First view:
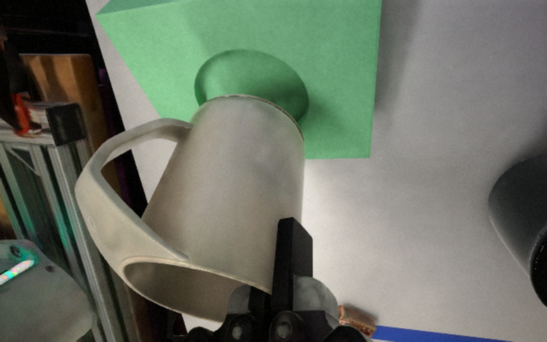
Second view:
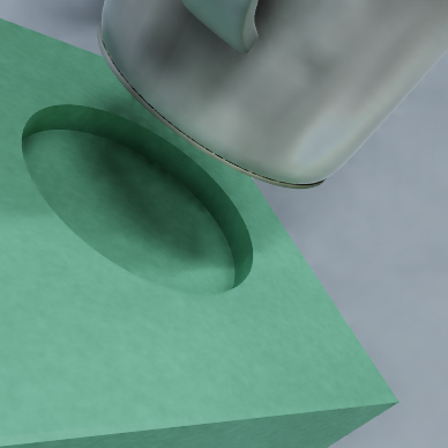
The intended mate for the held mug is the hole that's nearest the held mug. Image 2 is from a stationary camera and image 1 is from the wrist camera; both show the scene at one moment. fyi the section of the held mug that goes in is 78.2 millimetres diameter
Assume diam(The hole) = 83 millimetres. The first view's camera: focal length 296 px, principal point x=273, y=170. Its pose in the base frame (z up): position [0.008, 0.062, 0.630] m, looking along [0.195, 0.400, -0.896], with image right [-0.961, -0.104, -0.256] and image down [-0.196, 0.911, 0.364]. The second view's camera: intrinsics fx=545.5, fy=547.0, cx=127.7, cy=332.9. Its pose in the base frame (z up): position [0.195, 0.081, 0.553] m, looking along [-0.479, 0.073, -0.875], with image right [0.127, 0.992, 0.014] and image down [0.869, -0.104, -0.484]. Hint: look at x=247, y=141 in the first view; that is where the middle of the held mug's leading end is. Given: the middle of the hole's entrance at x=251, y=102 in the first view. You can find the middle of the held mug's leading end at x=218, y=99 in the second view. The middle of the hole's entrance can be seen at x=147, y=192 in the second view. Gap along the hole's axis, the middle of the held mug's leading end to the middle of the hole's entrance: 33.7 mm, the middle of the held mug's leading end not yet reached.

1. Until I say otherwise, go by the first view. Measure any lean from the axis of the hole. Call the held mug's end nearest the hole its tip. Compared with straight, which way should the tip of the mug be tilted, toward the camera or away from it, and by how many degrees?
Toward the camera, 2°

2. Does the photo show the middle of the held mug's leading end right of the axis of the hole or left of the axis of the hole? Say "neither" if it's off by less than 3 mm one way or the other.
right

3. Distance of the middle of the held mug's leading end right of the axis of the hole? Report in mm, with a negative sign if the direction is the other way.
4.3

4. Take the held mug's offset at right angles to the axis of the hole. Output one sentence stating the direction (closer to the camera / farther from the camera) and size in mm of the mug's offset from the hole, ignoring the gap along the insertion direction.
The mug is 3.5 mm farther from the camera.

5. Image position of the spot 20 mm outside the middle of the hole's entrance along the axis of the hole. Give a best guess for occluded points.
x=245, y=121

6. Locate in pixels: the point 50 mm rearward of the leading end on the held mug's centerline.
x=231, y=203

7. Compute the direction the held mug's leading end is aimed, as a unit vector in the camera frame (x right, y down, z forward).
[0.13, -0.77, 0.63]

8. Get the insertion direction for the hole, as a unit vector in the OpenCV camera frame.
[0.14, -0.79, 0.60]

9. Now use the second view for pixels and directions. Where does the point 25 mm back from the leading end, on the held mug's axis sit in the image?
x=273, y=11

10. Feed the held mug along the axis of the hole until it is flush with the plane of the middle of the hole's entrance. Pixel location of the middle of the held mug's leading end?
x=157, y=189

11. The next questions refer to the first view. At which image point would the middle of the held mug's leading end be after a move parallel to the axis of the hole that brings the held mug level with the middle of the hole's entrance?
x=255, y=107

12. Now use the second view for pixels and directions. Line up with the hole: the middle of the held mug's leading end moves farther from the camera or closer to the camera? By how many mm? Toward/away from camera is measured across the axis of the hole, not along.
closer, 5.1 mm

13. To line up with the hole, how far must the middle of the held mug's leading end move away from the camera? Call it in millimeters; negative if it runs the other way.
-5.1
